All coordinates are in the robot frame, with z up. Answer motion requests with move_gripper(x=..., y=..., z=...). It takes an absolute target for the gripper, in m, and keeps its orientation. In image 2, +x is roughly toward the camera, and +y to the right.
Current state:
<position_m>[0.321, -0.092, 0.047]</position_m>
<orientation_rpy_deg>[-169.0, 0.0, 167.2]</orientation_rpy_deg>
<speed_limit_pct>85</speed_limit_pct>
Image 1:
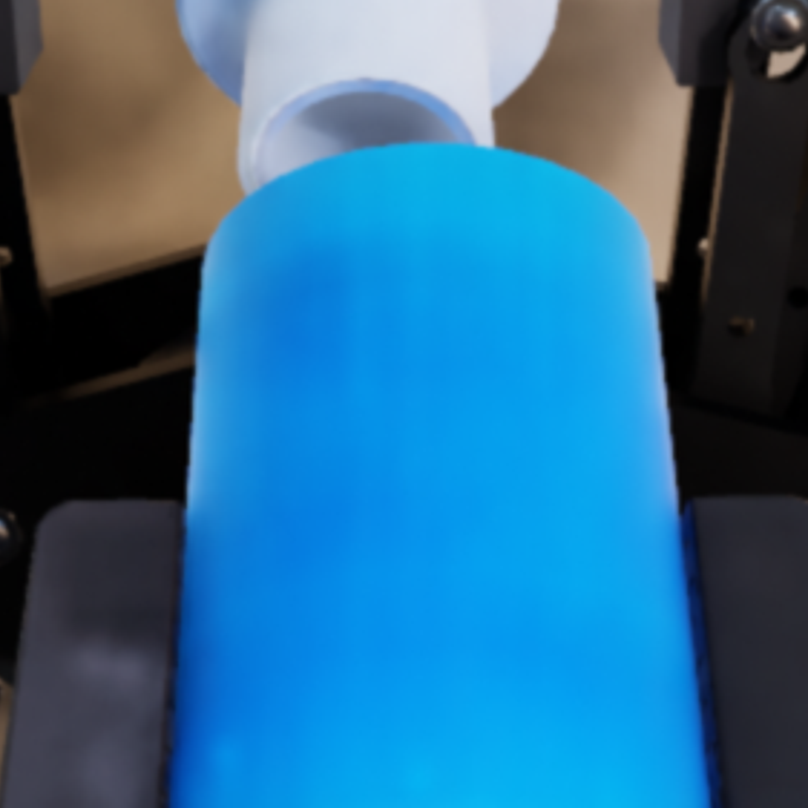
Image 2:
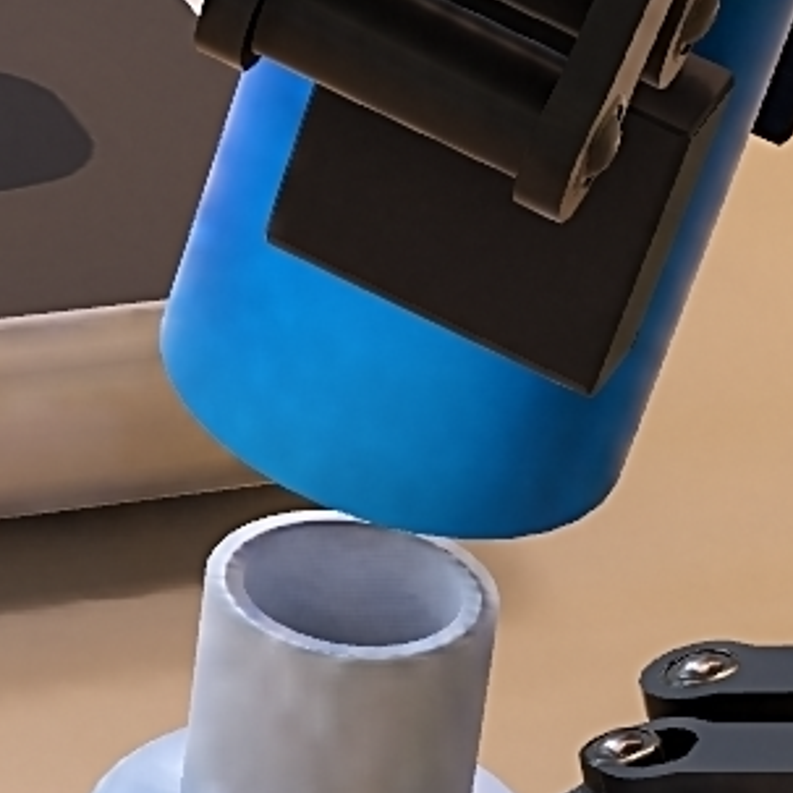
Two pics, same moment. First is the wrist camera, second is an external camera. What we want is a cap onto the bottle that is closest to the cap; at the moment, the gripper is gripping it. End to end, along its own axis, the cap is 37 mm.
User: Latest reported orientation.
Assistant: [-169.0, 0.0, 167.2]
